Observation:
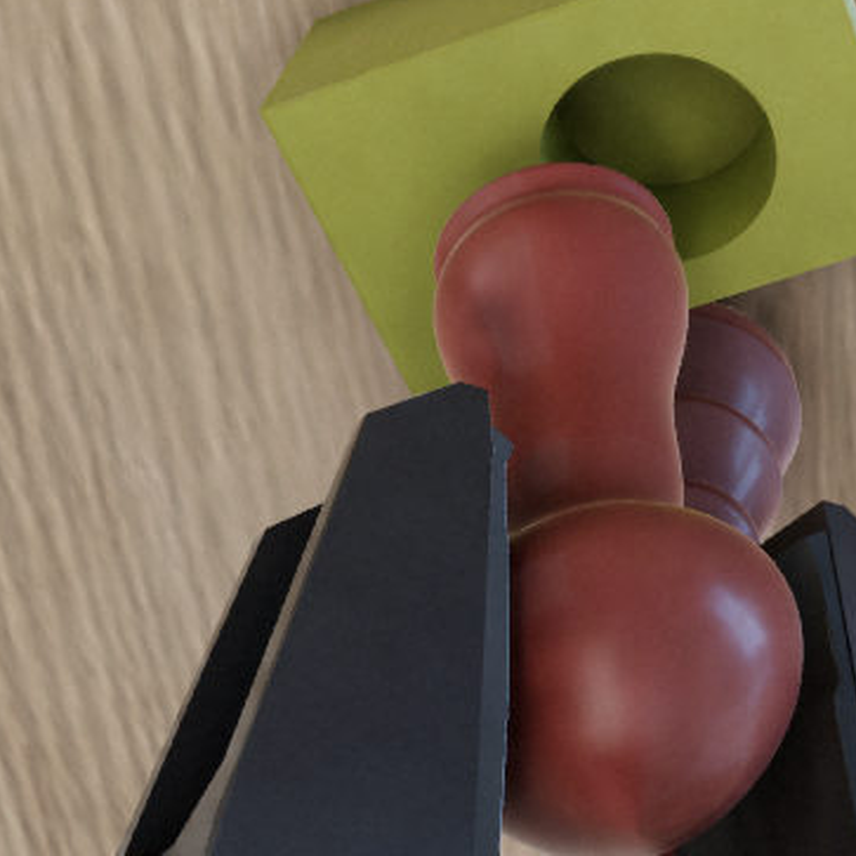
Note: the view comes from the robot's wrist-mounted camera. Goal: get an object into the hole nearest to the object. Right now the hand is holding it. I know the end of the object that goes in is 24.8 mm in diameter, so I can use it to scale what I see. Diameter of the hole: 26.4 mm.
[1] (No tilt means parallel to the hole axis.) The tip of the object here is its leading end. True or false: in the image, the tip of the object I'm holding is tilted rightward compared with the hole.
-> False
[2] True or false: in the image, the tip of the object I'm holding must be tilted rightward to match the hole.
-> True
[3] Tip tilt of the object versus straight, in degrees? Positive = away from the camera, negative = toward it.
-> -7°
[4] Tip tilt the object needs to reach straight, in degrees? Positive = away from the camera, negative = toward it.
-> +7°
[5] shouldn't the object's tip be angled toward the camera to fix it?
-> no
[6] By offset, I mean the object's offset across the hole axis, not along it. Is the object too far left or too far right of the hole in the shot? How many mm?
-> Left, 10.0 mm
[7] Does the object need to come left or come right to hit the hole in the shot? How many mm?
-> Right, 10.0 mm
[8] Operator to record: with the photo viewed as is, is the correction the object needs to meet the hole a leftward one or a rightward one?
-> Rightward
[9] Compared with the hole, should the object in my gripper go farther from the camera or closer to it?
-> It should go closer to the camera.
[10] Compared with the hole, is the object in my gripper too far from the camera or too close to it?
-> It's too far from the camera.
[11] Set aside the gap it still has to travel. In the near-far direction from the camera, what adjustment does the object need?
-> Move it nearer the camera.
